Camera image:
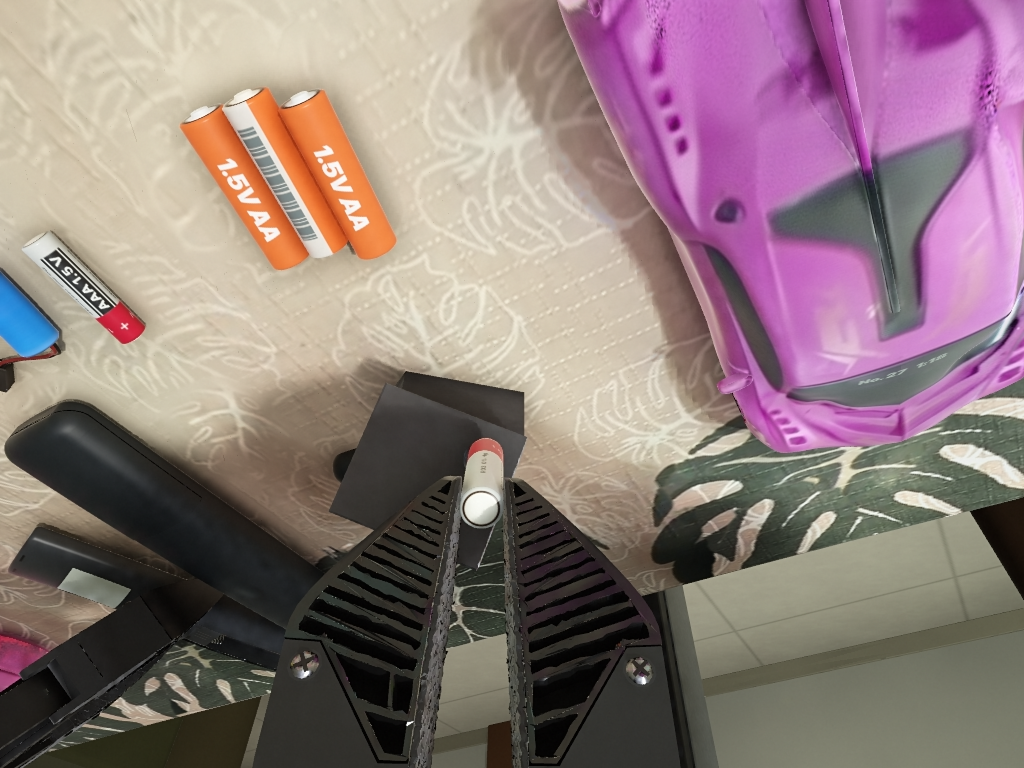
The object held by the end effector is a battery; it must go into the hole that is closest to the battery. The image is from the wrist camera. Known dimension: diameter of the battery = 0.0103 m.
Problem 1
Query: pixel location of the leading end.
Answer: (486, 453)
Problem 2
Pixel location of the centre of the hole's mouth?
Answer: (481, 459)
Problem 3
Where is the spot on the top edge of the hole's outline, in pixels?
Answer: (481, 441)
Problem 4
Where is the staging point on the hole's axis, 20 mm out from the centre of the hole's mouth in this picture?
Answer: (479, 452)
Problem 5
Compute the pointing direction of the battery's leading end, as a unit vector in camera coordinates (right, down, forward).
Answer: [-0.01, -0.18, 0.98]
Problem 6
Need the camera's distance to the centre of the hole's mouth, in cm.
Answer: 20.6 cm
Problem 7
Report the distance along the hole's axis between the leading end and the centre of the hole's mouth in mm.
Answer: Unclear when looking along the axis: about 3 to 25 mm. A side view would help.
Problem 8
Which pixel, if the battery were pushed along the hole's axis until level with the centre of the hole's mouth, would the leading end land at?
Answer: (487, 458)
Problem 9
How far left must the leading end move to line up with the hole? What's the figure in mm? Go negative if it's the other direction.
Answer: +2
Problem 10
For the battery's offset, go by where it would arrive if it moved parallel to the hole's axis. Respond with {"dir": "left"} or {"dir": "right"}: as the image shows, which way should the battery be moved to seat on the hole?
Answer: {"dir": "left"}
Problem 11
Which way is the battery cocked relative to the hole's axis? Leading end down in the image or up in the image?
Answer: Up
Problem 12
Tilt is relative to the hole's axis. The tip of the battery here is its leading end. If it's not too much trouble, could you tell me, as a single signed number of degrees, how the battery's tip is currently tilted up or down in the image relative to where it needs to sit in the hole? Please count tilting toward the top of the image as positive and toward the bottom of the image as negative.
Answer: +23°
